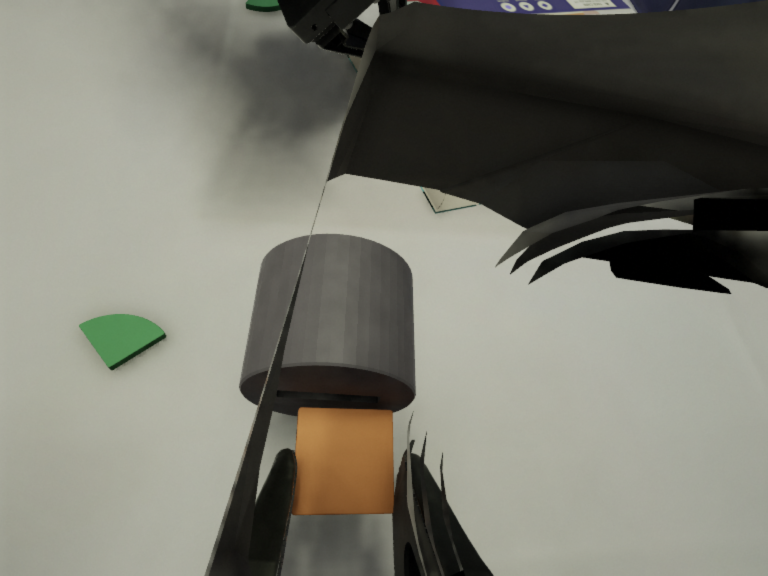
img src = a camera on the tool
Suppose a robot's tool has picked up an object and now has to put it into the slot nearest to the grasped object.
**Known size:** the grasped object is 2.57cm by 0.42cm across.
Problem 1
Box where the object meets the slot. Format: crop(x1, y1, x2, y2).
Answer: crop(260, 330, 490, 560)
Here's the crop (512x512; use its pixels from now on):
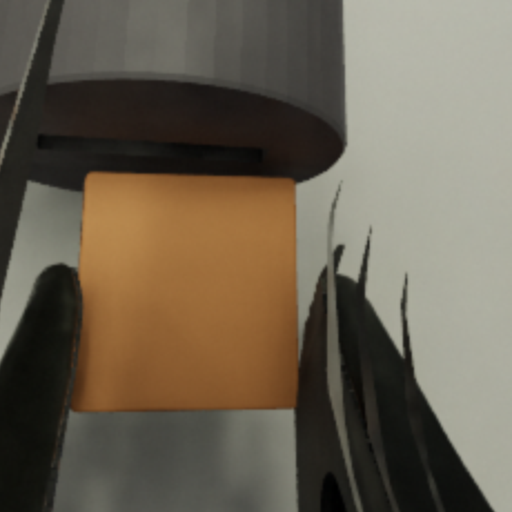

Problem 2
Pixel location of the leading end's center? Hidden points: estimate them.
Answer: (190, 177)

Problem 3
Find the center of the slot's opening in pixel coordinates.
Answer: (153, 148)

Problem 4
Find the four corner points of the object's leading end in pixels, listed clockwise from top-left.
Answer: (85, 171), (296, 177), (288, 183), (84, 177)

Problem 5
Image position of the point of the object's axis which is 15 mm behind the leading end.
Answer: (187, 308)

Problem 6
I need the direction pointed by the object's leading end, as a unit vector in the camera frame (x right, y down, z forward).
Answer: [-0.01, -0.91, 0.42]

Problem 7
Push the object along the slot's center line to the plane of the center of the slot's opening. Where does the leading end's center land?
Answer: (191, 163)

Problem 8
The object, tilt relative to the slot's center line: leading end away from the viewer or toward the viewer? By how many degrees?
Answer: 6.0° toward

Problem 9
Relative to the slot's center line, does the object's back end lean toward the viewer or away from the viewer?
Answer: Away

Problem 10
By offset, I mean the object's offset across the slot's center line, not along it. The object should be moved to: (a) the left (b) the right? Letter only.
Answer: a

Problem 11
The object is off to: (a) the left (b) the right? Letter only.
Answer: b

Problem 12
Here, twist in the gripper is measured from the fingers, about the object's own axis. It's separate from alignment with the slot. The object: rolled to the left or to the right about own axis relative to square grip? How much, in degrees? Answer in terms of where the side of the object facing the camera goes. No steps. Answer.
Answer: 1.7° right

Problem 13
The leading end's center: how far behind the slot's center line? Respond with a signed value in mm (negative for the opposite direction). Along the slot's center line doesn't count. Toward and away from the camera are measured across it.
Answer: 5

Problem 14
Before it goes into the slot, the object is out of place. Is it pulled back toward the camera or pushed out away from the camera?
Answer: Pushed out

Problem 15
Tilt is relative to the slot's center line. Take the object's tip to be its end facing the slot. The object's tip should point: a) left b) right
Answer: b
